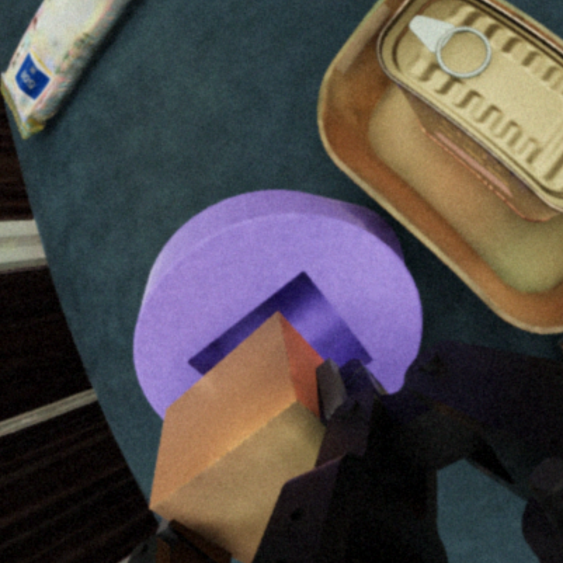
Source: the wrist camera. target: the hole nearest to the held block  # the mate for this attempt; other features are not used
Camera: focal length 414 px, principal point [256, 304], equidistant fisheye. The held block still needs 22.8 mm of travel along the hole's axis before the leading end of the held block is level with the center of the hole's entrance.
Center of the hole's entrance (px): [285, 360]
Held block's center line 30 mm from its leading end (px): [278, 462]
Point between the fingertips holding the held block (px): [274, 444]
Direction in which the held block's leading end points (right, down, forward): [-0.08, -0.34, 0.94]
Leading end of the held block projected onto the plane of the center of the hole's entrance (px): [260, 368]
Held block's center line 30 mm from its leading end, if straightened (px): [281, 472]

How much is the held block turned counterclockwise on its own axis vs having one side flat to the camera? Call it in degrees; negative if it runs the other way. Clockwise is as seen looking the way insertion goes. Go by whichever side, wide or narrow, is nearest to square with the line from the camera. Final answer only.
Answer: +33

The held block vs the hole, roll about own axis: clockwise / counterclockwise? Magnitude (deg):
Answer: Counterclockwise, 3°

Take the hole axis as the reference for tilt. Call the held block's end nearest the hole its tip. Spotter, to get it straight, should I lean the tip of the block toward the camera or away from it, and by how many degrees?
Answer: Toward the camera, 9°
